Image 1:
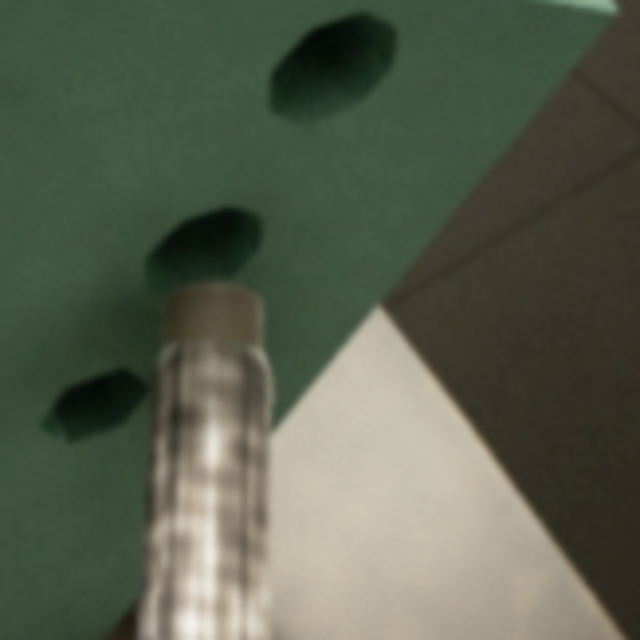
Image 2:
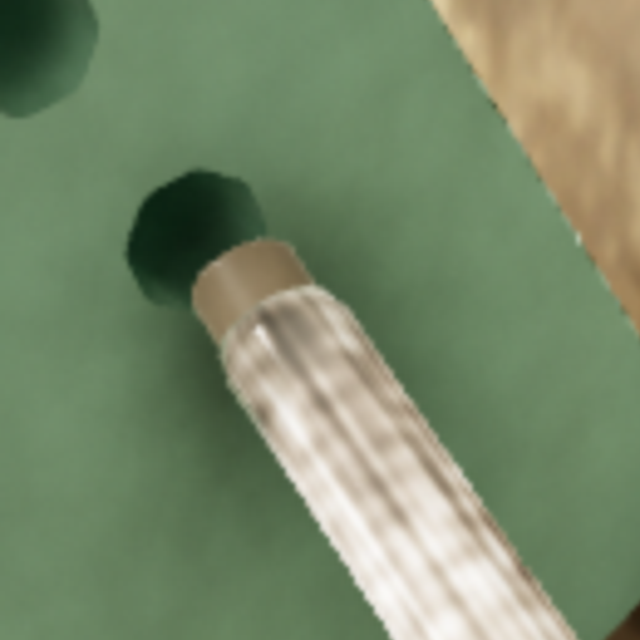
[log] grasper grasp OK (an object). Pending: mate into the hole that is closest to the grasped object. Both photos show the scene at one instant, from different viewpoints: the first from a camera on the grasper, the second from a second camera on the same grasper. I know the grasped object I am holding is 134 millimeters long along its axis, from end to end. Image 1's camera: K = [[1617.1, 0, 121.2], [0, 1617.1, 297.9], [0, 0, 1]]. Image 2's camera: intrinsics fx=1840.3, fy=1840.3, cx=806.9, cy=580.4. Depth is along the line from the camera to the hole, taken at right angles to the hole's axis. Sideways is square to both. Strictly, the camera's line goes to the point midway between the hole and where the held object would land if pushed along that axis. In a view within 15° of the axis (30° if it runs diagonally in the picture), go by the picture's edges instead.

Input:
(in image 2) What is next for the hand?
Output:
Swing the object's tail end 18° toward the top of the picture and 23° toward the viewer, pivoting on its leading end. Shift the object 1.8 mm toward the viewer. Then guide it straight in.
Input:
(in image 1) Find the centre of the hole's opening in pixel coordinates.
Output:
(203, 253)
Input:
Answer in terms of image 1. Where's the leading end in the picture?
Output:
(212, 292)
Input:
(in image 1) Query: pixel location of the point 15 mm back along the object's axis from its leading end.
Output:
(208, 460)
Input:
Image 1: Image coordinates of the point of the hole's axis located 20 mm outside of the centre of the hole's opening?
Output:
(307, 437)
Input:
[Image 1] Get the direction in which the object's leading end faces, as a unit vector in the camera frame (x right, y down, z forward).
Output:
[0.05, -0.93, 0.36]
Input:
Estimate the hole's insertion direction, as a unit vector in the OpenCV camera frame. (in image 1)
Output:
[-0.38, -0.74, 0.55]
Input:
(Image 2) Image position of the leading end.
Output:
(235, 266)
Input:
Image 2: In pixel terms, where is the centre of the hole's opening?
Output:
(198, 242)
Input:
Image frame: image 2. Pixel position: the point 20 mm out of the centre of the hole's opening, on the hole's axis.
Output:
(339, 347)
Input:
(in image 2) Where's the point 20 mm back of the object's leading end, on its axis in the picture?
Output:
(374, 474)
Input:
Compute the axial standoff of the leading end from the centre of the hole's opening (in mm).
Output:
2.9
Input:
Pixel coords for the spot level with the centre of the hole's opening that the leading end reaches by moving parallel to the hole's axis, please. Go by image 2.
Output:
(216, 252)
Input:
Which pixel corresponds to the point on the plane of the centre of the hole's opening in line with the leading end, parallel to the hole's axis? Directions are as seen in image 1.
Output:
(199, 267)
